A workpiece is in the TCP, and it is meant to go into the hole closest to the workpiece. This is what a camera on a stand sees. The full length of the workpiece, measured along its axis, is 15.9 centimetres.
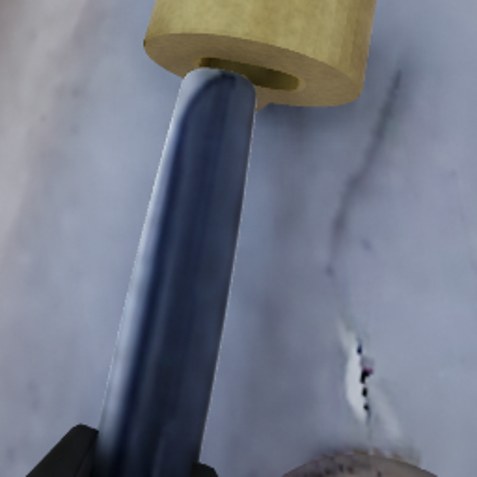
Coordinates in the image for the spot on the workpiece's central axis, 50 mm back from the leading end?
[152, 422]
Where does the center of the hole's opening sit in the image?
[247, 74]
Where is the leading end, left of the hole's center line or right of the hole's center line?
Left
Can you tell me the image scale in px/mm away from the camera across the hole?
1.5
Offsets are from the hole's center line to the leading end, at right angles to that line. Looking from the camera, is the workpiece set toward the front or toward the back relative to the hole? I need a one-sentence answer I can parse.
It is set toward the front.
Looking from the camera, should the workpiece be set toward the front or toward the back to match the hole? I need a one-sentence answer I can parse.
It should be set toward the back.
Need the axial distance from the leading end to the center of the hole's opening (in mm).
1.5 mm
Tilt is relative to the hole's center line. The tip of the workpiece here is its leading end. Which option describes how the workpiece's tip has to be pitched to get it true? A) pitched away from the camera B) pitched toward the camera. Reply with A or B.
B
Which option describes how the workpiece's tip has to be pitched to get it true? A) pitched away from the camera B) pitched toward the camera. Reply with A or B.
B
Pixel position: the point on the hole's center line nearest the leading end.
[245, 82]
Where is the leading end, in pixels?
[223, 71]
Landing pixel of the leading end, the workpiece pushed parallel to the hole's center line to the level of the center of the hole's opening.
[225, 63]
